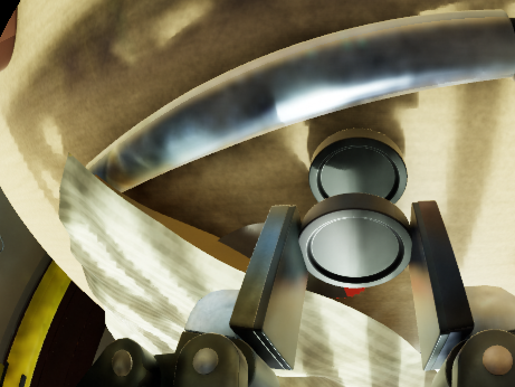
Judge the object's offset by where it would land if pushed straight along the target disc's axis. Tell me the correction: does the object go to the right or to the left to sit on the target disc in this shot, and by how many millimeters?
To the right, 1.0 millimeters
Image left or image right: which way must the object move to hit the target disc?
Image right
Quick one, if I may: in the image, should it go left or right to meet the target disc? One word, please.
right
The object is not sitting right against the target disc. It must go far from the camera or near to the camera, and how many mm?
Near to the camera, by 6.7 mm.
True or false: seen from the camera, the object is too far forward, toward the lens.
False
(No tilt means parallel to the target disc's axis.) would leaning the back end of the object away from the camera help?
yes
